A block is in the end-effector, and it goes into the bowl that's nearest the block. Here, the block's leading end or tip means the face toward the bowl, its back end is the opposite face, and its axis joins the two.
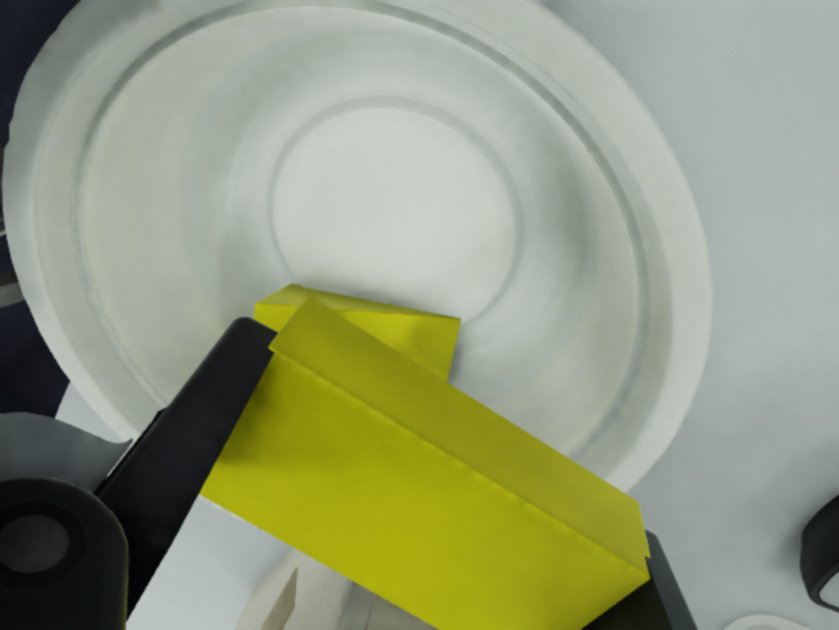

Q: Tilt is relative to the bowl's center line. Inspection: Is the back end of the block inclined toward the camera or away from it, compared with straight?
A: The back end is inclined 5° toward the camera.
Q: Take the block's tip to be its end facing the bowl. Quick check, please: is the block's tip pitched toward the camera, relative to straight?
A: No
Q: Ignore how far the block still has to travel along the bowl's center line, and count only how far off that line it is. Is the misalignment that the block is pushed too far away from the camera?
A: No
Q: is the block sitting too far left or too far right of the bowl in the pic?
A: too far right
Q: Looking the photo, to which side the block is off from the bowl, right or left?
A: Right
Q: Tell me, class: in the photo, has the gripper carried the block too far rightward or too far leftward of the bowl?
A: It has carried it too far rightward.
